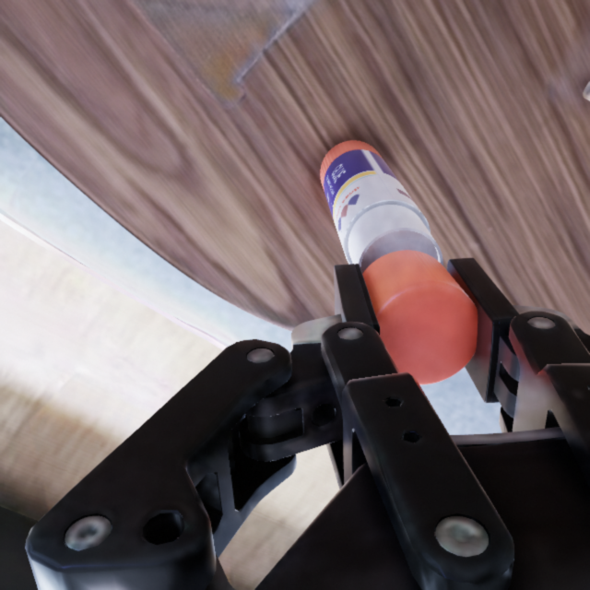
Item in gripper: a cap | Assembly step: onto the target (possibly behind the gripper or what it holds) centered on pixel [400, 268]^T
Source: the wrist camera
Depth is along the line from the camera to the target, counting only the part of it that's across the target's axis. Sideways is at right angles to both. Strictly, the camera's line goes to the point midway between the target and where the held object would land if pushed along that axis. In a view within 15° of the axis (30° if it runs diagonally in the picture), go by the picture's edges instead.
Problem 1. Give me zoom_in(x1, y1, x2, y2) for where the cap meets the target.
zoom_in(290, 190, 510, 410)
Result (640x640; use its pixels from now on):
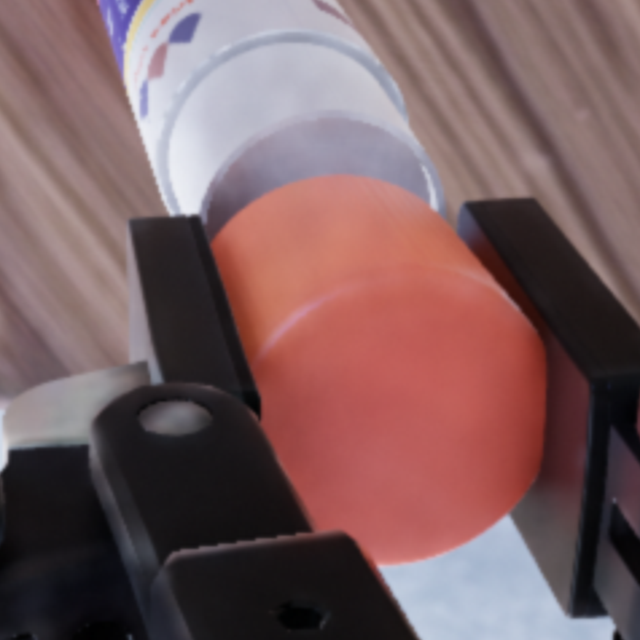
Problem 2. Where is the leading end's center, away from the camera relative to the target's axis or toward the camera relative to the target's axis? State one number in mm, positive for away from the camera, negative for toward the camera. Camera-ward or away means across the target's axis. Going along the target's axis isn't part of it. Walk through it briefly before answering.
Leading end at [329, 312], target at [321, 227]
Gap along the axis ≈ 6.2 mm
Pushed straight on, it lands at [315, 283]
Its miss has a component of 48.0 px away from the camera
Scale that way ≈ 9.25 px/mm
Offset = 48.0 / 9.25 = 5.2 mm
=> 5.2
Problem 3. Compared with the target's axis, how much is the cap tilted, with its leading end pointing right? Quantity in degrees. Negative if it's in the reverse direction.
-2
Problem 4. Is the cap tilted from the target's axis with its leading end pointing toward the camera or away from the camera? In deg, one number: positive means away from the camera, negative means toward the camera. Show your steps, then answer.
If it were straight, the cap would be seen about 30° from end-on
It's seen about 24° from end-on
Its rear end leans 30 - 24 = 6° toward the camera, so its leading end points away from the camera
=> 6
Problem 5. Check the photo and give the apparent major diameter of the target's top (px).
256 px
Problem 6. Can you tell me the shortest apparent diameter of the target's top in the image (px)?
222 px
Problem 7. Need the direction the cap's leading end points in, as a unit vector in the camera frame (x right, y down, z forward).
[-0.05, -0.35, 0.93]
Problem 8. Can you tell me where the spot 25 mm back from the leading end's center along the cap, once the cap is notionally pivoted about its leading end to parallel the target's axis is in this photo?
[395, 451]
